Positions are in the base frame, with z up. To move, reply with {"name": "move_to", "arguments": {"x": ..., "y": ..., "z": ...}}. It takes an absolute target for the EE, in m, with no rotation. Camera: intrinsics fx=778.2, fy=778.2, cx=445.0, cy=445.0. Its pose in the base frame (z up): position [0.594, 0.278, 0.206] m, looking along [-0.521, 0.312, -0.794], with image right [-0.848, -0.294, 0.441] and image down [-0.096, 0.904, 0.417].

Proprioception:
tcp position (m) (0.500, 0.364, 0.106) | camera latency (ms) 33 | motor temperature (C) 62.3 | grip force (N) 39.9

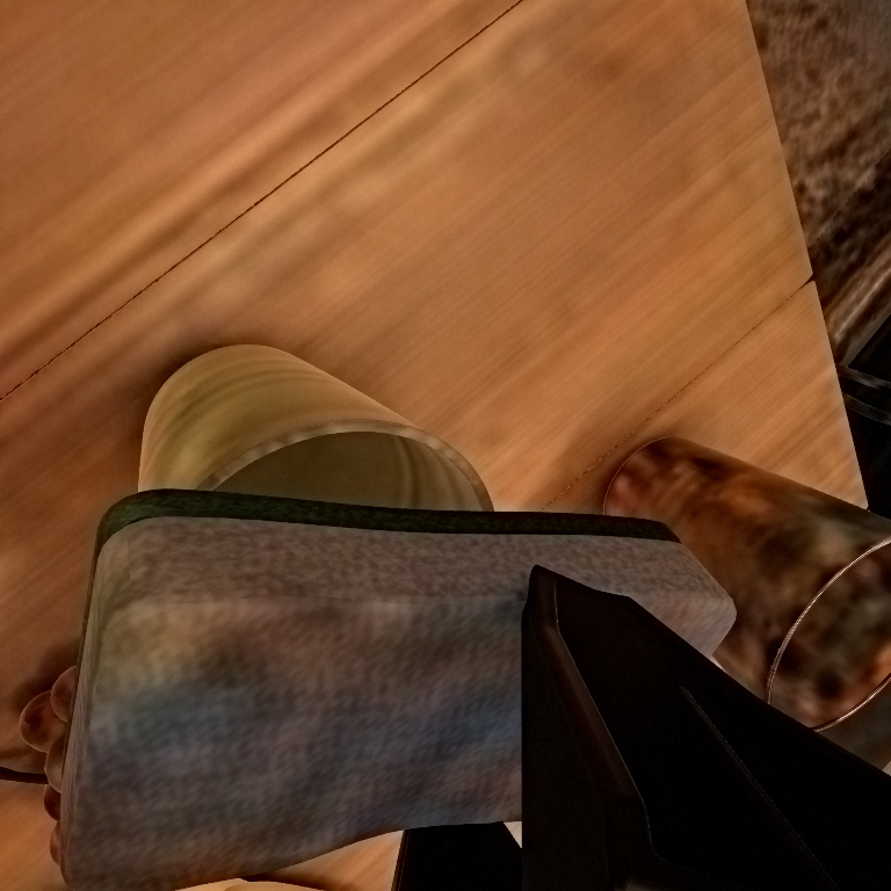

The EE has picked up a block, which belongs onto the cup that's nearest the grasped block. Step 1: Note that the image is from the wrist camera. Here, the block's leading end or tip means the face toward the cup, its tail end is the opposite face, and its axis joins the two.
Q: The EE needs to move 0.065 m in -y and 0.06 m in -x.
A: {"name": "move_to", "arguments": {"x": 0.440, "y": 0.299, "z": 0.106}}

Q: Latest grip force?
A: 39.9 N
